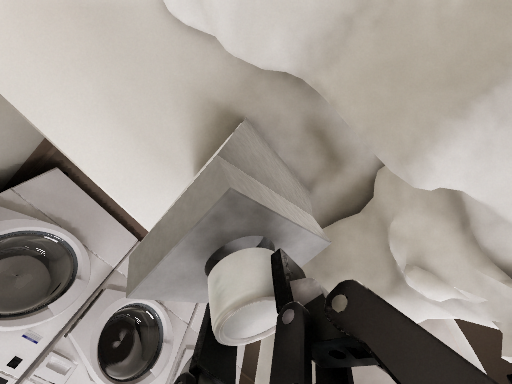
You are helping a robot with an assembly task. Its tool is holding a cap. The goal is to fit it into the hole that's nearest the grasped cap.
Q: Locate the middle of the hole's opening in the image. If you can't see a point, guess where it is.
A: [242, 260]
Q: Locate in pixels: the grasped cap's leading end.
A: [247, 273]
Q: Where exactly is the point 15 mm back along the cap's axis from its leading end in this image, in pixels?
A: [253, 298]
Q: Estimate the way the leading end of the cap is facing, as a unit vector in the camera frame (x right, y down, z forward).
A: [-0.25, -0.56, 0.79]
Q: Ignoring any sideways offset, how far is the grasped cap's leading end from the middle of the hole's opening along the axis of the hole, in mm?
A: 10 mm
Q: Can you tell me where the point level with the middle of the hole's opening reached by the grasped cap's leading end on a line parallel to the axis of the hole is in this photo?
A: [241, 258]
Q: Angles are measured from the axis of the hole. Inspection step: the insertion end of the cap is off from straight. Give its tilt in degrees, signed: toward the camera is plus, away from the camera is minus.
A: -6.6°
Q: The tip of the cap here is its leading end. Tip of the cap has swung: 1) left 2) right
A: 2
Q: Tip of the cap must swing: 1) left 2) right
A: 1
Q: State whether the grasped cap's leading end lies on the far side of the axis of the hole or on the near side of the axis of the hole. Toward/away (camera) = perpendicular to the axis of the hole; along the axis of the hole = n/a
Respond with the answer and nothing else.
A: Near side
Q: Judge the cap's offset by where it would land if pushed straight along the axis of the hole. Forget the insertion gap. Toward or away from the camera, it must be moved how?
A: Away from the camera
